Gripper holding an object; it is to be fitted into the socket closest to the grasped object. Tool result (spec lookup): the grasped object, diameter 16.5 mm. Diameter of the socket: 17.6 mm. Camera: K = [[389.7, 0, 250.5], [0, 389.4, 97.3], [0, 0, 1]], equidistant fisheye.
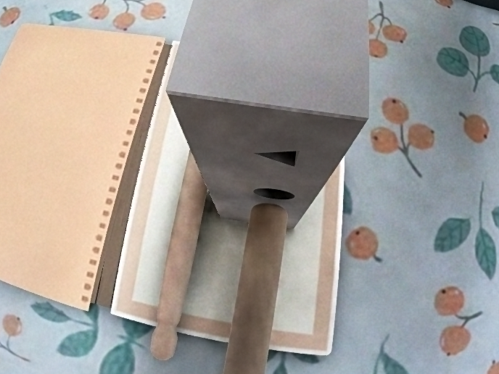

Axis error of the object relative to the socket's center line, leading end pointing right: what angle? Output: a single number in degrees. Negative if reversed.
0
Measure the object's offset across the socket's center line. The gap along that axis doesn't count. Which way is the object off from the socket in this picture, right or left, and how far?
Left, 1 mm
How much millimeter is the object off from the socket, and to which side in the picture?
1 mm to the left
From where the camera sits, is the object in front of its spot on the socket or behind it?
behind
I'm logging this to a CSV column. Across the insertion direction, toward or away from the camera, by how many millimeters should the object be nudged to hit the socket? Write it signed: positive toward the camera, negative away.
10
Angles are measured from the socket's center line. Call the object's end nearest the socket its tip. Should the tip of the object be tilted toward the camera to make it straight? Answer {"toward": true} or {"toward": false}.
{"toward": true}
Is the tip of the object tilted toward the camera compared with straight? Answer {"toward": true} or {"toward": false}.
{"toward": false}
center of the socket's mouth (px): [274, 194]
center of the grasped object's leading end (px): [270, 204]
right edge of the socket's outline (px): [294, 196]
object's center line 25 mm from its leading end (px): [262, 259]
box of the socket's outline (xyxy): [253, 188, 294, 199]
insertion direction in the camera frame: [0.15, -0.88, 0.45]
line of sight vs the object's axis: 73°
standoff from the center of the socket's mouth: 3 mm
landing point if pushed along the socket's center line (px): [271, 199]
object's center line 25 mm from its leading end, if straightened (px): [262, 259]
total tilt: 5°
